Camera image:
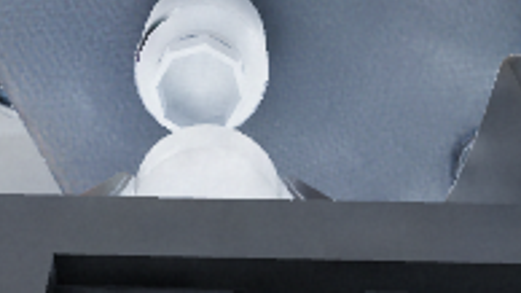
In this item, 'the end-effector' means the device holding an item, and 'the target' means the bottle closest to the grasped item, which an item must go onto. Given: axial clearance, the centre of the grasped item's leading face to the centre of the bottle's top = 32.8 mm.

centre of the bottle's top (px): (198, 93)
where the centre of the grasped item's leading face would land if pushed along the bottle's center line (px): (209, 123)

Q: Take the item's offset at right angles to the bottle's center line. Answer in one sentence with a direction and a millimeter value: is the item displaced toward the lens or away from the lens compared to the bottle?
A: It is displaced 6.7 mm away from the lens.
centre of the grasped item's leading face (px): (207, 196)

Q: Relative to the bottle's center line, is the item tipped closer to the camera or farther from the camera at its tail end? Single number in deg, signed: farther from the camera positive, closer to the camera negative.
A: -2
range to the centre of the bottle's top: 19.7 cm
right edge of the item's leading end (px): (281, 200)
